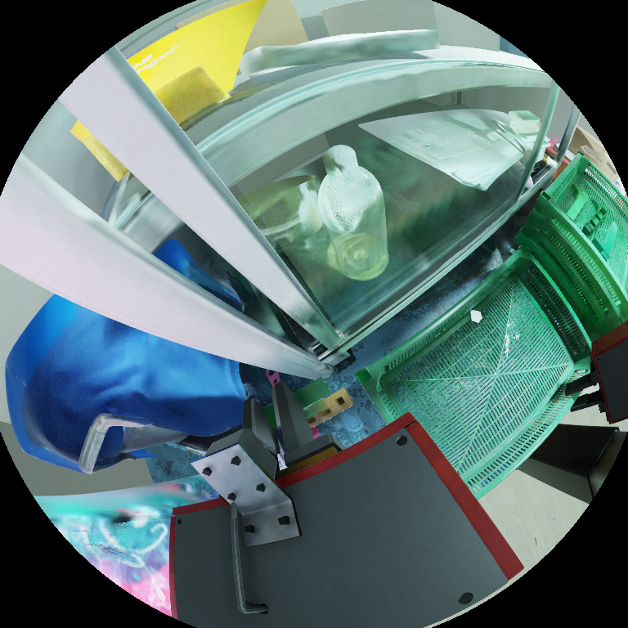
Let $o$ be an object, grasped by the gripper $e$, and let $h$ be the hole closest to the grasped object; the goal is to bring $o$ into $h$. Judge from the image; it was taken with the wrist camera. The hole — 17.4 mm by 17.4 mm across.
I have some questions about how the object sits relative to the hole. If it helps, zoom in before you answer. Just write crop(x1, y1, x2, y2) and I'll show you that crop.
crop(280, 380, 380, 480)
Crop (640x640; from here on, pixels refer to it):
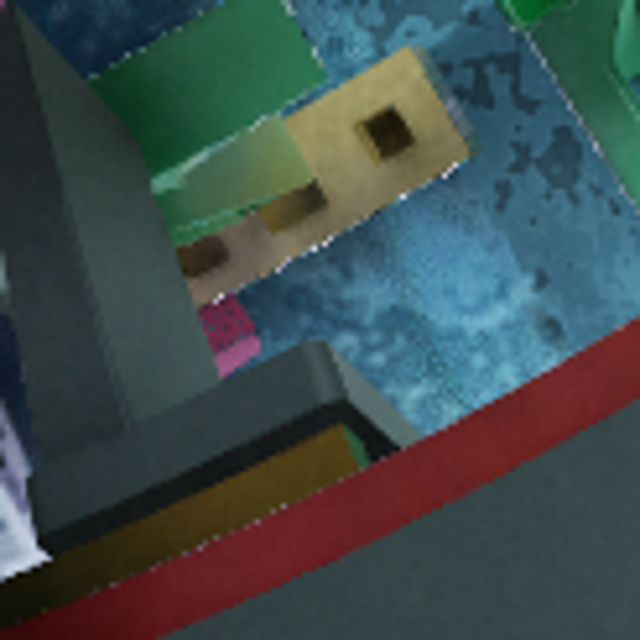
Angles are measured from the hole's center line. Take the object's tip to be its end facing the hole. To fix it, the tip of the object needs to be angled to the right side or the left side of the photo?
It needs to be angled to the right side.
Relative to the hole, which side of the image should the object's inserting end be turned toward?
Right
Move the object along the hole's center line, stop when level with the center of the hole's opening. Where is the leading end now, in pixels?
[289, 156]
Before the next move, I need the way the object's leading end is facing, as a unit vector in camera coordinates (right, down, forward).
[0.20, 0.34, 0.92]
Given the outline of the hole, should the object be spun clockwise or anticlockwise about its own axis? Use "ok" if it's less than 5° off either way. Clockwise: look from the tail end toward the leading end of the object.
ok
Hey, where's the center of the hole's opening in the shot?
[284, 191]
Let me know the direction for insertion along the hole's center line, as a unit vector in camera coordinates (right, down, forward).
[0.28, 0.33, 0.90]
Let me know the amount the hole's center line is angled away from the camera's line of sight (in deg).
14
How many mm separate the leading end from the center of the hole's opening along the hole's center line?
Unclear from nearly end-on: probably 5 to 44 mm. A look from the side would help.
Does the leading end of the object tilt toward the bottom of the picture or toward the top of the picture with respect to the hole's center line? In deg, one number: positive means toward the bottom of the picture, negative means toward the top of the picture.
1
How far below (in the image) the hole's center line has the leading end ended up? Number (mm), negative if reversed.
-9
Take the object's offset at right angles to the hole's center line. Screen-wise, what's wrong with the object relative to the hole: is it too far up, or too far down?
It's too far up on the screen.
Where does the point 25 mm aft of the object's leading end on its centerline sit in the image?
[248, 164]
